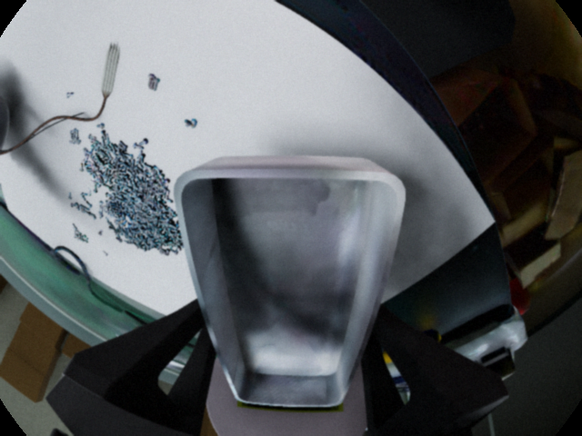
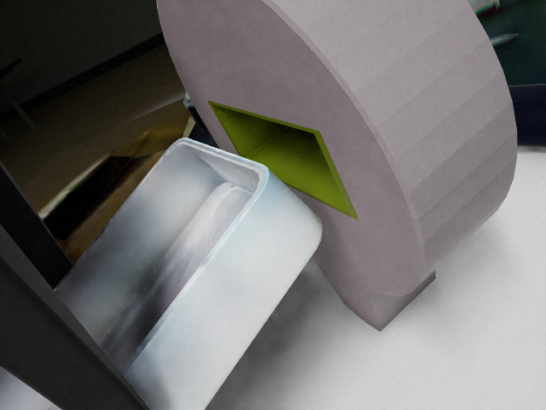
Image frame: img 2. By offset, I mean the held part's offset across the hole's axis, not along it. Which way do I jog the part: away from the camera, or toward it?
away

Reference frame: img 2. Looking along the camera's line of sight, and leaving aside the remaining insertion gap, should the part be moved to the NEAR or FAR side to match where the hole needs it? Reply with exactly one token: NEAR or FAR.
FAR

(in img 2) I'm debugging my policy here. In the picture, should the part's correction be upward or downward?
Upward

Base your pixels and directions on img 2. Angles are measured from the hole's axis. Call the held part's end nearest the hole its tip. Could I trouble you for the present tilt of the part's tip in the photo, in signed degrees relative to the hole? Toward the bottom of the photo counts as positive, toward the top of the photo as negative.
-15.7°

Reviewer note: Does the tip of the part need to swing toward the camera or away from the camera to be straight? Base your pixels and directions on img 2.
The tip needs to swing 4.1° away from the camera.
